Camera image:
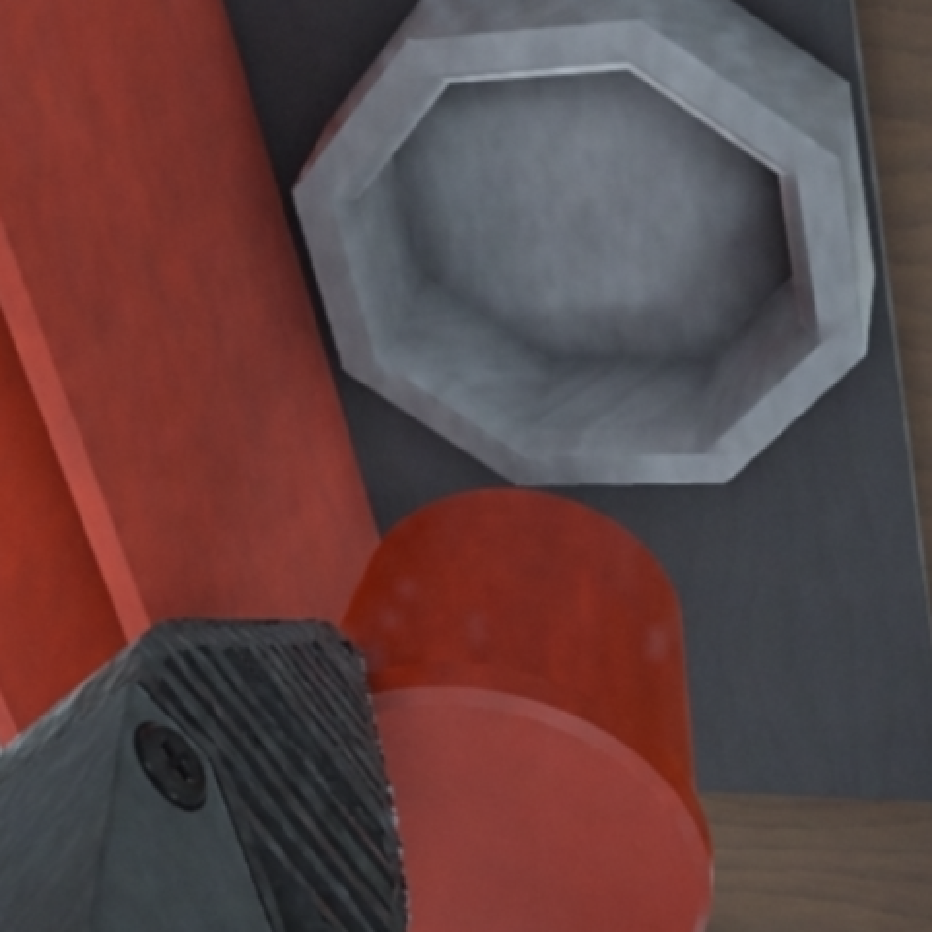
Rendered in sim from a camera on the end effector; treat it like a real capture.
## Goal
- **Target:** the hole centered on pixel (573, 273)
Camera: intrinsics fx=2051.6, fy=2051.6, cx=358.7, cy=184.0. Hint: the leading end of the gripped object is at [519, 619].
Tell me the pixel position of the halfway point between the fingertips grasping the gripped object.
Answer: [458, 797]
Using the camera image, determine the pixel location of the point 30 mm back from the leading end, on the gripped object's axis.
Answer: [478, 843]
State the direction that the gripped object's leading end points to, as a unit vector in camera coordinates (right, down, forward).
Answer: [0.19, -0.46, 0.87]
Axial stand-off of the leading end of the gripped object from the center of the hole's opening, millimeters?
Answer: 18 mm
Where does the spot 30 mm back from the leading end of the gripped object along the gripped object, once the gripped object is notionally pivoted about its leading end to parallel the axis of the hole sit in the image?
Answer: [451, 859]
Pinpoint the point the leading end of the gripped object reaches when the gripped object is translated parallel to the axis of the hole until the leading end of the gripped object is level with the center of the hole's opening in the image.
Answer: [553, 500]
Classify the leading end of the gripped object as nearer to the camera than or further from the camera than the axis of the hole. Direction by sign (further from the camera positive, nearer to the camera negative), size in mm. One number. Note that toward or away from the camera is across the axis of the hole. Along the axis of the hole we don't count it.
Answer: +29
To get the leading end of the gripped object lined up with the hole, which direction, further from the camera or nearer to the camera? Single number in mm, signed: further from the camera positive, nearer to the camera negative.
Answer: -29
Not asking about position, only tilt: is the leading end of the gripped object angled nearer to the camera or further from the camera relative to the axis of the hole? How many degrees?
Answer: Further, 5.7°
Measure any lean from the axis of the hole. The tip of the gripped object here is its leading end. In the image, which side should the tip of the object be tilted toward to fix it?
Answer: Right
